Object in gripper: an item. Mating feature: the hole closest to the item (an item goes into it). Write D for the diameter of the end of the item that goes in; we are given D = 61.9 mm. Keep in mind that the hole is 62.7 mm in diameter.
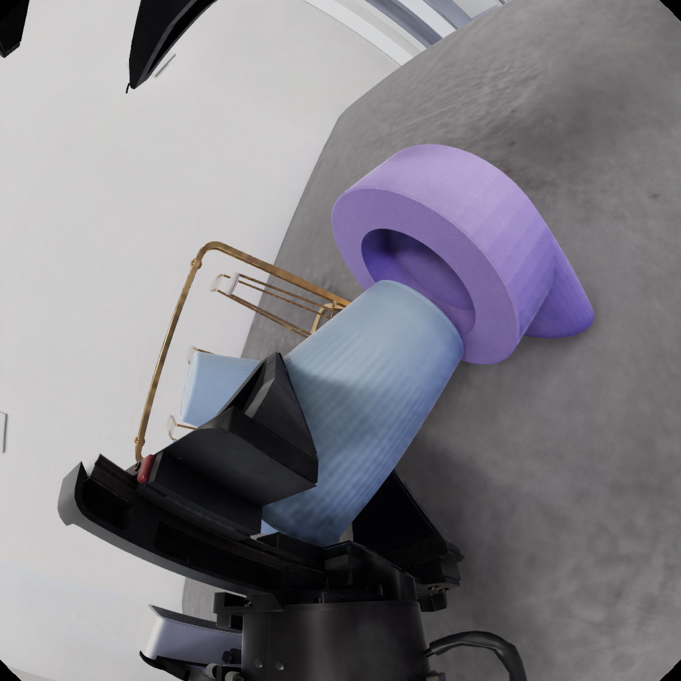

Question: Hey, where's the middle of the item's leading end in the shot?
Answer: [417, 320]

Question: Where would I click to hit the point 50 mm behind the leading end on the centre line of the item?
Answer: [352, 396]

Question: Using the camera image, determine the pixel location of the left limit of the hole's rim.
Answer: [361, 242]

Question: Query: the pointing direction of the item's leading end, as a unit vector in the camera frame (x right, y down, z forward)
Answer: [0.67, -0.73, 0.17]

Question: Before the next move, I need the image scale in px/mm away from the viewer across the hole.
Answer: 1.0

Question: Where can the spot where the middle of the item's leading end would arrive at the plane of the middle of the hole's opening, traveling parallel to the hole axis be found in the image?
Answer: [419, 319]

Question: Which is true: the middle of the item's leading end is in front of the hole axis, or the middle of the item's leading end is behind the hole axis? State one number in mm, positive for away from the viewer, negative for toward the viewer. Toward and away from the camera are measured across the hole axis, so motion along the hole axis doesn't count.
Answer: +23.5

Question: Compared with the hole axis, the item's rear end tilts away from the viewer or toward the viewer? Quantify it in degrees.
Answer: Away, 1°

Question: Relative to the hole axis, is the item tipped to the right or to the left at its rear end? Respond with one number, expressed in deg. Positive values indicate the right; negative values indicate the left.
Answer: +1

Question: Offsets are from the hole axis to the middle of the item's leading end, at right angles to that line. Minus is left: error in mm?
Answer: 11.8 mm

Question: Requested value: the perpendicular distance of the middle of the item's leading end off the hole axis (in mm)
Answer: 26.3 mm
